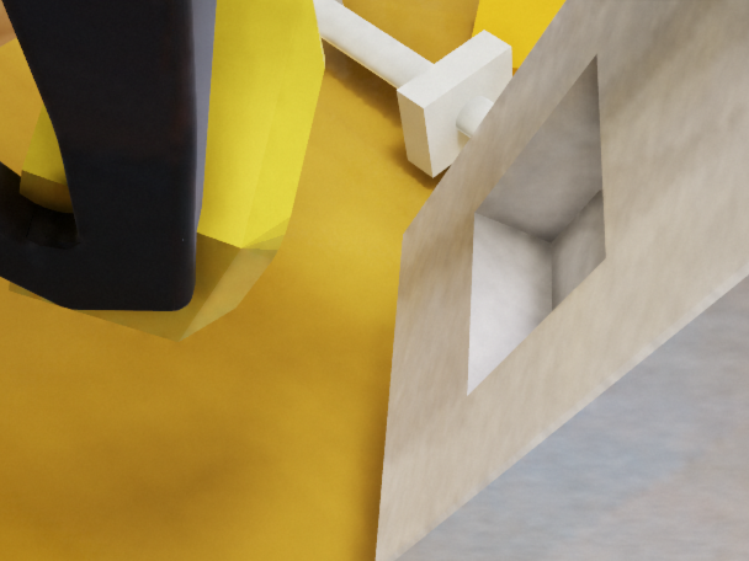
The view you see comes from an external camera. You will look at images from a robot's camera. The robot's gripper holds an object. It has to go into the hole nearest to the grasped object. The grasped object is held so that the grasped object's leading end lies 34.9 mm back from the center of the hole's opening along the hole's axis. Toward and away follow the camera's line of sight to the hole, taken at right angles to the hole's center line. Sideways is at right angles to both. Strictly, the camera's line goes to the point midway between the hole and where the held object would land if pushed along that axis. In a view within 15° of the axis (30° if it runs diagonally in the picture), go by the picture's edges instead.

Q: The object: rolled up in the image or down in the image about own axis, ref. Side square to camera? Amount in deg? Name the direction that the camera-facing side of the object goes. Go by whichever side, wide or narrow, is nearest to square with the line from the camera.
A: up, 29°
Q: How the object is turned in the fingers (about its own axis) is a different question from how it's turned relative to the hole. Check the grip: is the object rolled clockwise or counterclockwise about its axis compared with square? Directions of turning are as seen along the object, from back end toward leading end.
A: clockwise
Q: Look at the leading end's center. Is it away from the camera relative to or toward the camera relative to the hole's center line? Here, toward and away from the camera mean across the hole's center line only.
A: toward
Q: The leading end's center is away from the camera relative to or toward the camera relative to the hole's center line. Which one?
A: toward
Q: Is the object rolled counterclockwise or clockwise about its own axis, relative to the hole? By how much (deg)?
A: clockwise, 14°
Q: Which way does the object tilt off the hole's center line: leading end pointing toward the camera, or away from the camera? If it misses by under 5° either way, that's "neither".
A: neither
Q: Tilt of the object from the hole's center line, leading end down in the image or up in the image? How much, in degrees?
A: down, 1°
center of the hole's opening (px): (529, 231)
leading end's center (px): (275, 189)
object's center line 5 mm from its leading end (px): (234, 173)
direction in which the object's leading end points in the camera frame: [0.86, 0.25, 0.43]
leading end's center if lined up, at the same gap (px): (285, 133)
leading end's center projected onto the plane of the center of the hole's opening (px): (530, 285)
